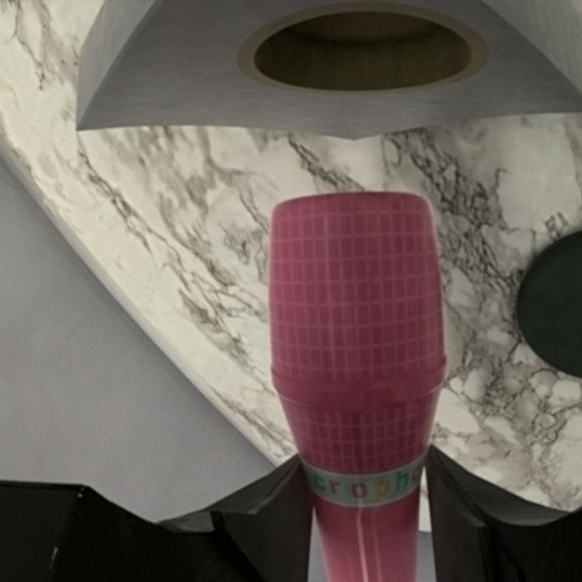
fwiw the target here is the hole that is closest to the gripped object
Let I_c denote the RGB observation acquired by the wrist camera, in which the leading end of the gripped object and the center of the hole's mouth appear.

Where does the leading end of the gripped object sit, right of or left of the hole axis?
Left
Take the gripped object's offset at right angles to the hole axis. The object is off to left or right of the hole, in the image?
Left
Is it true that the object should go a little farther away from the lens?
No
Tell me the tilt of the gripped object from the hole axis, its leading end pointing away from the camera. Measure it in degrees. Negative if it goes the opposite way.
-1
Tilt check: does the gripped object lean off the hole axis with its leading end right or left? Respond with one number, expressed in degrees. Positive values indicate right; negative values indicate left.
-1
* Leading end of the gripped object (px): [350, 196]
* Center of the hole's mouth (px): [363, 59]
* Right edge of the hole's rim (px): [469, 64]
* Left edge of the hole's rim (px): [256, 67]
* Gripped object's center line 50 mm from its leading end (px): [359, 381]
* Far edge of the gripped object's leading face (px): [351, 200]
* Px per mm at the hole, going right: 5.0
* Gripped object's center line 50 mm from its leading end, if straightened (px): [356, 383]
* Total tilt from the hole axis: 2°
